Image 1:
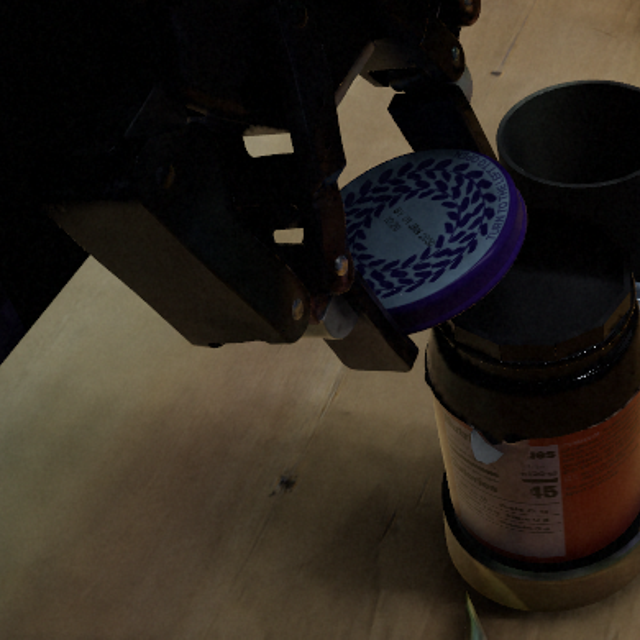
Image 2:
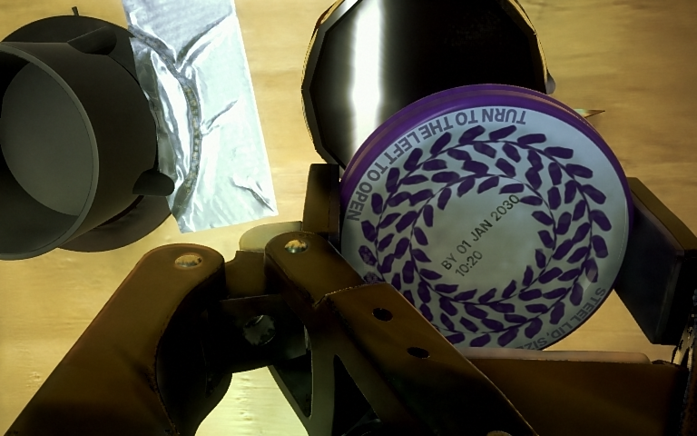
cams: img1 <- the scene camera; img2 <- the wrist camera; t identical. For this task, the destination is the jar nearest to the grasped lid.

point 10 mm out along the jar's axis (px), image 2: (422, 94)
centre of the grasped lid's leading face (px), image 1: (416, 247)
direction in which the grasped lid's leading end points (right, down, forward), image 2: [0.00, -0.42, 0.91]
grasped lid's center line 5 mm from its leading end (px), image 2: (480, 236)
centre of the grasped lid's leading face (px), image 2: (476, 226)
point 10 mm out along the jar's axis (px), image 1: (530, 247)
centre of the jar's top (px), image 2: (422, 93)
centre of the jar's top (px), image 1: (532, 272)
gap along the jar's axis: 16 mm
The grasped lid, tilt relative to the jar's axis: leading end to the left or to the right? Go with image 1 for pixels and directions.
right
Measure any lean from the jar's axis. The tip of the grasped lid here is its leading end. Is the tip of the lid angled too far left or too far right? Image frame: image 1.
Too far right
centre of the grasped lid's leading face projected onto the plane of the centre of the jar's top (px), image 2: (471, 213)
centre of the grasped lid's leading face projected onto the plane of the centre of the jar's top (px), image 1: (424, 287)
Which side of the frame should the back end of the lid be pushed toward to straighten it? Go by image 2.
Left
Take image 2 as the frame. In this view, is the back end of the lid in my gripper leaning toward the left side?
No
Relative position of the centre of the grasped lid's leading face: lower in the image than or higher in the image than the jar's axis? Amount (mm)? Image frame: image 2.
lower, 30 mm
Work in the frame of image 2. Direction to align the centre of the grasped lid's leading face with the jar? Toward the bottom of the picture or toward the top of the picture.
up
